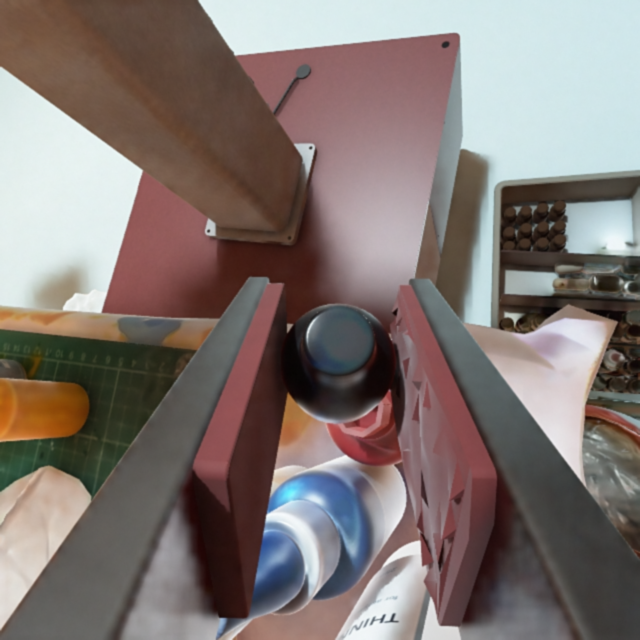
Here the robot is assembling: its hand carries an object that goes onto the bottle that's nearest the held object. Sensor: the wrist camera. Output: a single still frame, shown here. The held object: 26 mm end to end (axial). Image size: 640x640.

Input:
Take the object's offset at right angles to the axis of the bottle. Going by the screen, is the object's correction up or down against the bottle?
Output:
The correction is down on the screen.

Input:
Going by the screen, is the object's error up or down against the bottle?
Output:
The error is up on the screen.

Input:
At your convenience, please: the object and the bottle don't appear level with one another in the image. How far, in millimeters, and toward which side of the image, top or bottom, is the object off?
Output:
Toward the top, 7 mm

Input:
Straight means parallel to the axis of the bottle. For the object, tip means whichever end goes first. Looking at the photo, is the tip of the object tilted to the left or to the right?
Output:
To the left.

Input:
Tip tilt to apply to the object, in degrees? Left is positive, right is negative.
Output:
-18°

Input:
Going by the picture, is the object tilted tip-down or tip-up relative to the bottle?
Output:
tip-down

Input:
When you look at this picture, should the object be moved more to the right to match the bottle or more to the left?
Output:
left

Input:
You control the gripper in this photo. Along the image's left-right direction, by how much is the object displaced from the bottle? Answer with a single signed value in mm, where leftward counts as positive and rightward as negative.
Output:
-5 mm

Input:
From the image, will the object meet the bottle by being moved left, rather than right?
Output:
Yes
